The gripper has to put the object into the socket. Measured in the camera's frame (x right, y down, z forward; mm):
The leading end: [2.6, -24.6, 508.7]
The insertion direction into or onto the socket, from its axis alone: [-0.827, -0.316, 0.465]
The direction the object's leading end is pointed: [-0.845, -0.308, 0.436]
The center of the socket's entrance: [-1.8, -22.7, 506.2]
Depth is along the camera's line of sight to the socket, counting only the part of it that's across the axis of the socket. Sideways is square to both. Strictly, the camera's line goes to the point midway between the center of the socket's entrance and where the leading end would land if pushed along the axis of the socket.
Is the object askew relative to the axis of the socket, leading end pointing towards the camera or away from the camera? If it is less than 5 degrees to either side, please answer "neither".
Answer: neither

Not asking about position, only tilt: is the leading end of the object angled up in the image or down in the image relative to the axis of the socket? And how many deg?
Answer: 1 degree down

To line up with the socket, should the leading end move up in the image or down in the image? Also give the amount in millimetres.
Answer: 3 mm down

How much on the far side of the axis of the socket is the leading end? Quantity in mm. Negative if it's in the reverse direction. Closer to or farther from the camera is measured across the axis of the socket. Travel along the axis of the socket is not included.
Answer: 4
